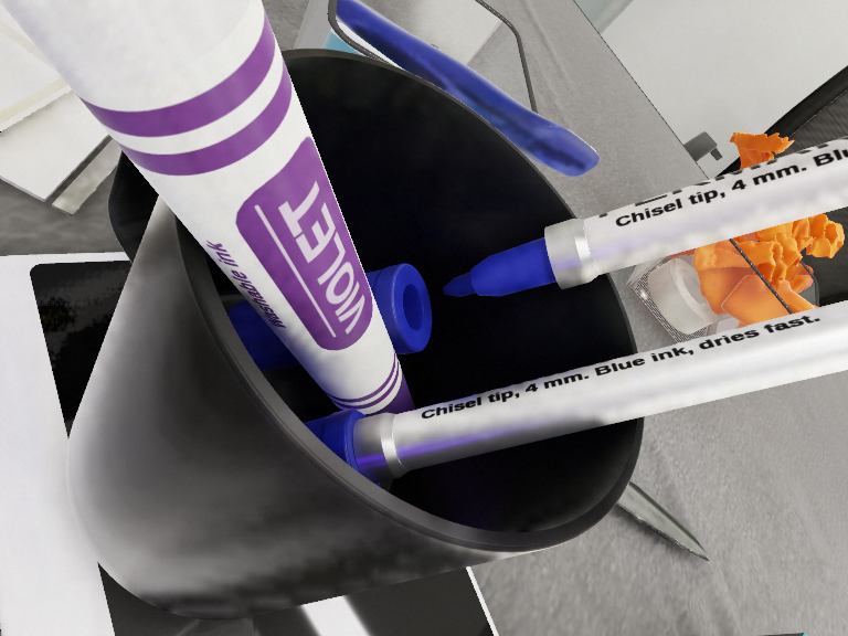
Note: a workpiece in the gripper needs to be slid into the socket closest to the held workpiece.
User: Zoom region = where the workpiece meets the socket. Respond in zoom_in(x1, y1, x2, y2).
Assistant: zoom_in(320, 120, 620, 420)
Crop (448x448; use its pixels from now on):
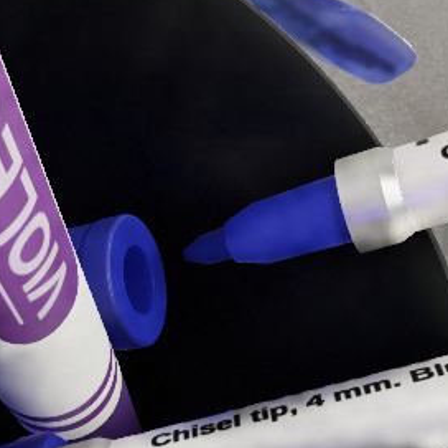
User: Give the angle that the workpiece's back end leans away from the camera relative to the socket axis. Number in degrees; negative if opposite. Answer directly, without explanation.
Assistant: 1
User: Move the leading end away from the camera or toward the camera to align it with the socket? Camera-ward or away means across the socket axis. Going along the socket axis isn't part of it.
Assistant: Away
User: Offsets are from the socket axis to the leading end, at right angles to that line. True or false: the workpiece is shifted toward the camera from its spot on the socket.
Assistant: True
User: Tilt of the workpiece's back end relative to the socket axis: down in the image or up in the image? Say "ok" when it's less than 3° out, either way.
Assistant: Up
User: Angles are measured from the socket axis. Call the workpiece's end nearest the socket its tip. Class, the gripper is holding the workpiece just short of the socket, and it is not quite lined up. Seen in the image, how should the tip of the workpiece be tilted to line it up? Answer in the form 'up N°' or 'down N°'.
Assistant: up 6°
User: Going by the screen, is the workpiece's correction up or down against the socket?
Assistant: The correction is down on the screen.
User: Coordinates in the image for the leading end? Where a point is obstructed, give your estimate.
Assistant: (184, 255)
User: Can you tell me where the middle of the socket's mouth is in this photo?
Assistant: (139, 280)
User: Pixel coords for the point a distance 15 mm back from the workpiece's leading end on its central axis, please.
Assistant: (289, 225)
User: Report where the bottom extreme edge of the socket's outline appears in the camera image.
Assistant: (145, 313)
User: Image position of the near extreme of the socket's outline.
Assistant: (125, 283)
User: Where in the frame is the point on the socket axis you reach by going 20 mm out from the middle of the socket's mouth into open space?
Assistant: (274, 256)
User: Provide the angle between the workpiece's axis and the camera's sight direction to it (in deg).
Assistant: 70
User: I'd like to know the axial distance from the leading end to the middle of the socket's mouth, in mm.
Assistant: 8
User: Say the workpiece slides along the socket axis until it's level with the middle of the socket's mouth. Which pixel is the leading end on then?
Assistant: (131, 265)
